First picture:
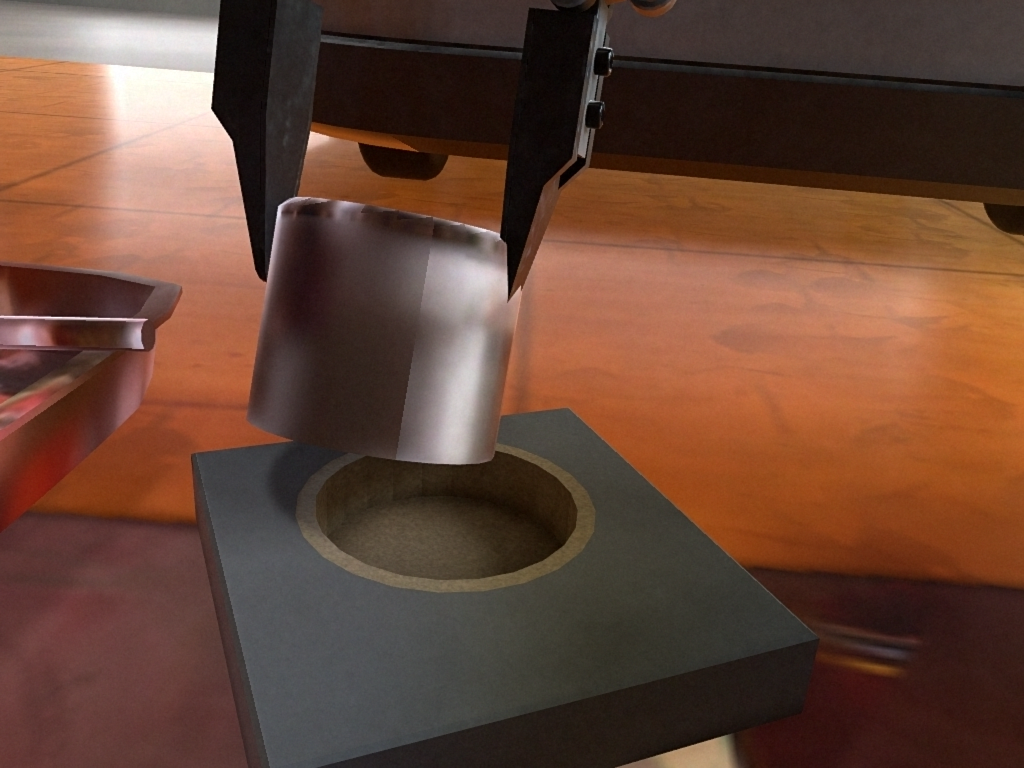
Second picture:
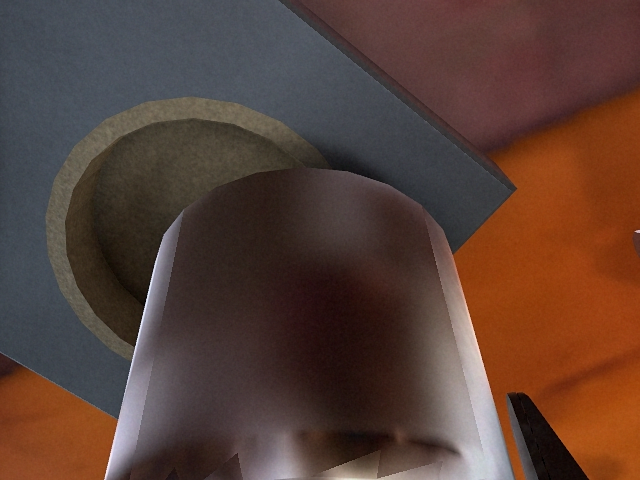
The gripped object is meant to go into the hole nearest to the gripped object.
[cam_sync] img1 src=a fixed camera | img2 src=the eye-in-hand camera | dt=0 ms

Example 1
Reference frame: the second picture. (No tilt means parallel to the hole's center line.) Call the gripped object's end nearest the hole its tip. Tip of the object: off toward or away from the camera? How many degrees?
Toward, 18°

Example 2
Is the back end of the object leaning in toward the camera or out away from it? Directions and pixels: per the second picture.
away

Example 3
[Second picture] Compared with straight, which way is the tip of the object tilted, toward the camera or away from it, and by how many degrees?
Toward the camera, 18°

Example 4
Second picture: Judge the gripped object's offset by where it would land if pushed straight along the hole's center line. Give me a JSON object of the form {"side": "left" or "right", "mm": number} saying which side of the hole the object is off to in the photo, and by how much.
{"side": "right", "mm": 20}

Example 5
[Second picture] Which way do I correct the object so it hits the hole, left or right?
left

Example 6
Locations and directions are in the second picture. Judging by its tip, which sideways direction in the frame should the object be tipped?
Right

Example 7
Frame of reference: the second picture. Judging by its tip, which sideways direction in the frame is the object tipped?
Left
